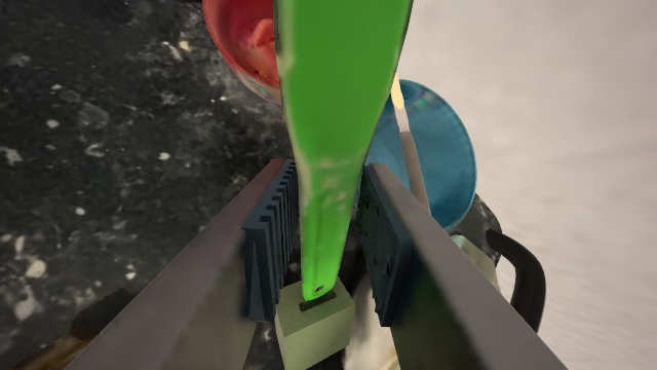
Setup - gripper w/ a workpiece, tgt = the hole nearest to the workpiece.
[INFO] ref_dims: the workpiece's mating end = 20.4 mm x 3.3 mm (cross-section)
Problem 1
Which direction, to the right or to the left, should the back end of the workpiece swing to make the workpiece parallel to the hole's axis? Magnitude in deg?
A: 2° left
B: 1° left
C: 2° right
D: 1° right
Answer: A
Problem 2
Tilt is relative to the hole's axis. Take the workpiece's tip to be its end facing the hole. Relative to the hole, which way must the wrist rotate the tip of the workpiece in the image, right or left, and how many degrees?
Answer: Right, 2 degrees
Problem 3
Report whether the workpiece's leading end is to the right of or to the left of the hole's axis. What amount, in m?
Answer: 0.000 m
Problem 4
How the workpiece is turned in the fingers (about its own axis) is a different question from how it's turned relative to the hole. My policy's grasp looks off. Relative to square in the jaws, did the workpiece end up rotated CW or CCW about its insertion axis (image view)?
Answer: CCW
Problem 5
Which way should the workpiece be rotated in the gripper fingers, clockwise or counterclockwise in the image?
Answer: Clockwise
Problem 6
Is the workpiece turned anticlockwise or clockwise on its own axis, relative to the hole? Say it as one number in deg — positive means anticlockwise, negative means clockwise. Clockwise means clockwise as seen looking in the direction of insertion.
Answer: 2
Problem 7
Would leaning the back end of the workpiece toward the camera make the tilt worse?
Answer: Yes
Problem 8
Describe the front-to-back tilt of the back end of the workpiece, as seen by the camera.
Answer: Leaning toward the camera
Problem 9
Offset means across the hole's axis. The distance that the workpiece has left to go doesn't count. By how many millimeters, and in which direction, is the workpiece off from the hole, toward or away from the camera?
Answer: 2 mm away from the camera
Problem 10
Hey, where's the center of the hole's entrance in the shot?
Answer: (318, 300)
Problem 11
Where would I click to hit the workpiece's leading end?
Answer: (318, 294)
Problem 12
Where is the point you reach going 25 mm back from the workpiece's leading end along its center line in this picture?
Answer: (321, 273)
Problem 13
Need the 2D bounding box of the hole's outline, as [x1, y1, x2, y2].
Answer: [297, 289, 337, 312]
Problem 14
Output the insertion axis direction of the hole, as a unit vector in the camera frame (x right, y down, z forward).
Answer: [-0.05, 0.90, 0.44]
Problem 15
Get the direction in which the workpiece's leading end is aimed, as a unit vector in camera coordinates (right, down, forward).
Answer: [-0.08, 0.76, 0.64]
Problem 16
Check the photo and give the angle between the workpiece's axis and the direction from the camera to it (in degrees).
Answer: 22
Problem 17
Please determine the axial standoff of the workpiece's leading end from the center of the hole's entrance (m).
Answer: 0.003
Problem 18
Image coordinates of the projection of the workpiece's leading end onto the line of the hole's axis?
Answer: (318, 297)
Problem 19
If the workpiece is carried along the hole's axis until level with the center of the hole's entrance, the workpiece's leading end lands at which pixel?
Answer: (318, 297)
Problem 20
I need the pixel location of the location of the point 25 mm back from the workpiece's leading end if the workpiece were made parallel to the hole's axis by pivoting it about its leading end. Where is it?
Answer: (320, 262)
